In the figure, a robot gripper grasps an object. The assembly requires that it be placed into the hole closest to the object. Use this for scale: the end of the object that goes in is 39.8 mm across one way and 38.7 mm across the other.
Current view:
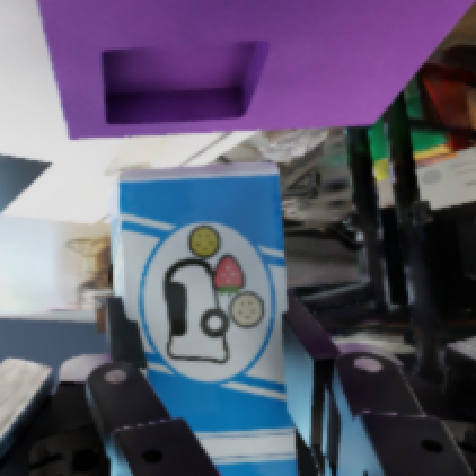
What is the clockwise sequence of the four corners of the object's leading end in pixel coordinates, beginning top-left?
(119, 169), (280, 159), (236, 177), (108, 184)
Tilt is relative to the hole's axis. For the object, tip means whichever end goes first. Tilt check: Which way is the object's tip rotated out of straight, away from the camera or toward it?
The tip is rotated 15° toward the camera.
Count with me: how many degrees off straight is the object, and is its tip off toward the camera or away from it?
15 degrees, toward the camera.
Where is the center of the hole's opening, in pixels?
(179, 87)
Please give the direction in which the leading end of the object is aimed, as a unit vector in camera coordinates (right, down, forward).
[-0.06, -1.00, -0.01]
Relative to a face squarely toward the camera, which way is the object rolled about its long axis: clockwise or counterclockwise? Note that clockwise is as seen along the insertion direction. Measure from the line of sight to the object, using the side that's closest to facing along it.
clockwise
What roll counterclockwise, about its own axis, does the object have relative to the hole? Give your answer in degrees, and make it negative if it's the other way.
-5
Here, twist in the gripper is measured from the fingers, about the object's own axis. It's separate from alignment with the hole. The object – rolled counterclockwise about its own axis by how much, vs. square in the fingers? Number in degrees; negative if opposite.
-1
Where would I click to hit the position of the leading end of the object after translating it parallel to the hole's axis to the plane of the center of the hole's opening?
(179, 88)
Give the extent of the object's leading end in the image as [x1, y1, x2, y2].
[108, 159, 280, 184]
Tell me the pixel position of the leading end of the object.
(184, 173)
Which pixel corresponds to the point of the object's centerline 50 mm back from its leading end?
(195, 362)
